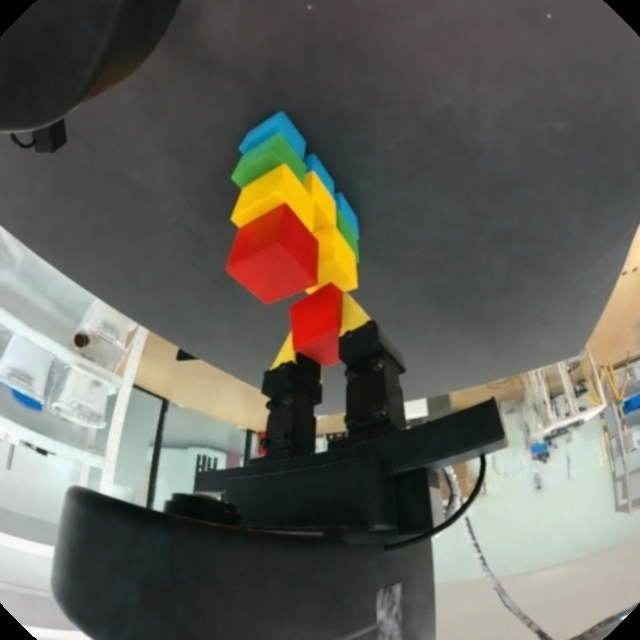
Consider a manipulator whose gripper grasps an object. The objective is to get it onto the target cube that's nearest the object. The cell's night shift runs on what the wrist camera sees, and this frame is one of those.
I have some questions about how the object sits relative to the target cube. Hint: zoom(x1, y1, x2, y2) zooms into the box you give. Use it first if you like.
zoom(220, 220, 380, 380)
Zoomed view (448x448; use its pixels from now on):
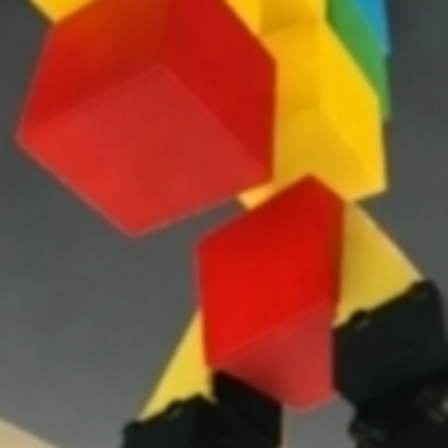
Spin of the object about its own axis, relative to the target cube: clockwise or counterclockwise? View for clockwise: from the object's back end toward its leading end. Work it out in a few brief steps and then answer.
Across its leading end, its midline runs from [241, 269] to [355, 205]
Matched to the target cube, that would run from [235, 265] to [360, 210]
So it's rolled about 8° counterclockwise
Final answer: counterclockwise
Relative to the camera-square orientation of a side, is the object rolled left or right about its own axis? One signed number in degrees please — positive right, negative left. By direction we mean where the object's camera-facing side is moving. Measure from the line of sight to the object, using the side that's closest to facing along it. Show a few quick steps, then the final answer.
Across its leading end, its midline runs from [241, 269] to [355, 205]
Square to the camera, that would run from [224, 249] to [367, 228]
So it's rolled about 33° left
Final answer: -33
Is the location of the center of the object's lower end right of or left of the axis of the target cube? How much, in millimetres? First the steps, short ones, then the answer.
Leading end at [296, 238], target cube at [293, 173]
Gap along the axis ≈ 13.9 mm
Pushed straight on, it lands at [296, 186]
Its miss has a component of 3.4 px right
Scale that way ≈ 4.66 px/mm
Offset = 3.4 / 4.66 = 0.7 mm
Final answer: 0.7 mm right
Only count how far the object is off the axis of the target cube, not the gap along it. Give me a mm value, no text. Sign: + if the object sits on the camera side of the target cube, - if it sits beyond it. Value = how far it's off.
-4.3
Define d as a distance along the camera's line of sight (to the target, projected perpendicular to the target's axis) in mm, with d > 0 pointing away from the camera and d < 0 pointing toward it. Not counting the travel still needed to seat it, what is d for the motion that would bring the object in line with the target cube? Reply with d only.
-4.3
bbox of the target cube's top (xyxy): [194, 104, 387, 231]
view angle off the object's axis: 53°
